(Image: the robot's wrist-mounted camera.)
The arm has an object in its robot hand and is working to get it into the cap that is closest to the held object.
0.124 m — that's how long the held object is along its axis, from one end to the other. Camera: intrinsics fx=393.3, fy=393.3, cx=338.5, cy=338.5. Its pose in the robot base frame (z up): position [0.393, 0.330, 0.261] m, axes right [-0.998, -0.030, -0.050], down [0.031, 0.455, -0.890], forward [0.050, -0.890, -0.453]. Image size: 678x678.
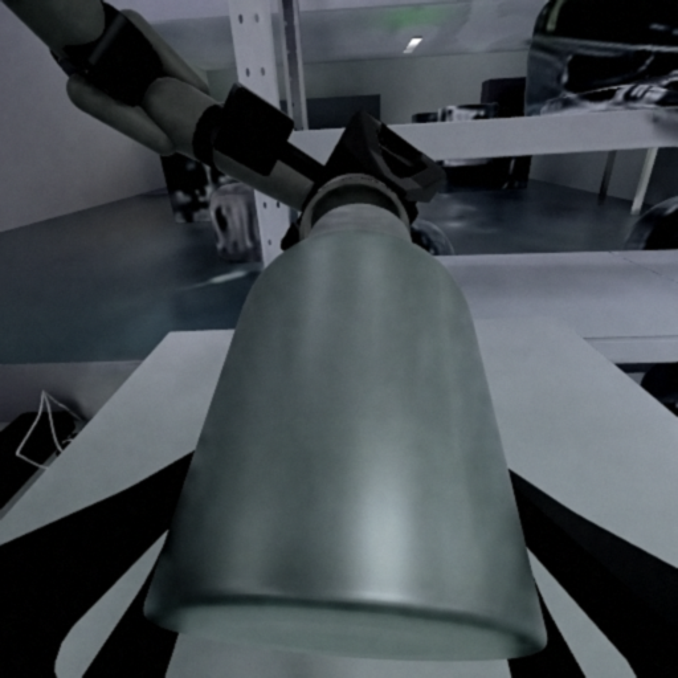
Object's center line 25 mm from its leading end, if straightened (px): (358, 271)
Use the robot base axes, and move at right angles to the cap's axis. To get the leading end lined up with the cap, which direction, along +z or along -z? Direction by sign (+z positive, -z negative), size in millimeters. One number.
0
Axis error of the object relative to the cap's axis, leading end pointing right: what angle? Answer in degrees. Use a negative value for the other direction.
1
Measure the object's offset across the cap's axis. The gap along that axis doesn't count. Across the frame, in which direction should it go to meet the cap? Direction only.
left
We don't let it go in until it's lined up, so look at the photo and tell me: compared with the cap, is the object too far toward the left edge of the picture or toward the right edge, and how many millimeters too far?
Toward the right edge, 2 mm
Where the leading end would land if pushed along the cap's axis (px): (359, 236)
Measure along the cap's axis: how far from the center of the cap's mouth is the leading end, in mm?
Hard to tell when looking along the axis: about 16 to 36 mm. A side view would settle it.
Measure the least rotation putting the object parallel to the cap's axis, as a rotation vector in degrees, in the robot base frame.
[20, 0, 2]
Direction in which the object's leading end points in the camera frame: [0.06, -0.73, 0.68]
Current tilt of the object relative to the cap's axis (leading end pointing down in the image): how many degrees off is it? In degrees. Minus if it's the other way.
-20
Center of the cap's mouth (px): (354, 237)
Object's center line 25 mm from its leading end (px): (357, 293)
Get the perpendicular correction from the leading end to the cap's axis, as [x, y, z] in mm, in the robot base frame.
[2.2, 0.0, -0.3]
